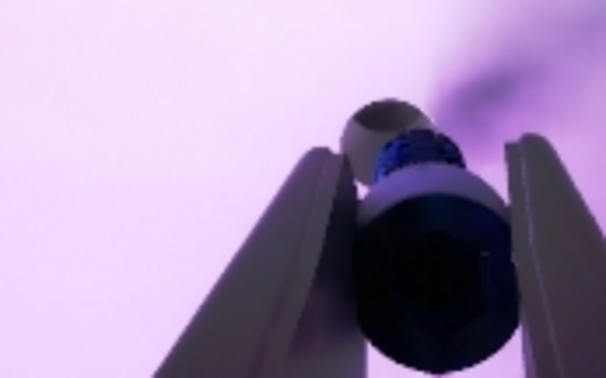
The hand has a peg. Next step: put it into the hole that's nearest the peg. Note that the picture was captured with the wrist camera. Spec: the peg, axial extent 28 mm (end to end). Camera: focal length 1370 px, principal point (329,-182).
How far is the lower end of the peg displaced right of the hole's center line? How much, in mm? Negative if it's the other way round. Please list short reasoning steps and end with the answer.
Leading end at (420,172), hole at (389,146)
Gap along the axis ≈ 7.1 mm
Pushed straight in, it lands at (416,139)
Its miss has a component of 26.8 px right
Scale that way ≈ 10.86 px/mm
Offset = 26.8 / 10.86 = 2.5 mm
=> 2.5

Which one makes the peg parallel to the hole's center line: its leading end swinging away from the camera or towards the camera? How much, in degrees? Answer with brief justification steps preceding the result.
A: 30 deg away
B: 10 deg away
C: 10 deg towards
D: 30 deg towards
If it were straight, the peg would be seen about 25° from end-on
It's seen about 15° from end-on
Its back end leans 25 - 15 = 10° towards the camera, so its leading end points away from the camera
=> C

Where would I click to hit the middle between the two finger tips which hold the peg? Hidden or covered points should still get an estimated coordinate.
(421,174)

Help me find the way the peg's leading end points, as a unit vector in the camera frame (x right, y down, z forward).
[0.02, -0.01, 1.00]

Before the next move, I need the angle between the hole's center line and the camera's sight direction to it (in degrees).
24 deg

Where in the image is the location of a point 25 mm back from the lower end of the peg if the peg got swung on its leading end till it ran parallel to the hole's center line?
(440,328)

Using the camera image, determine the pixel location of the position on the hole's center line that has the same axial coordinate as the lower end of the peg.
(392,179)
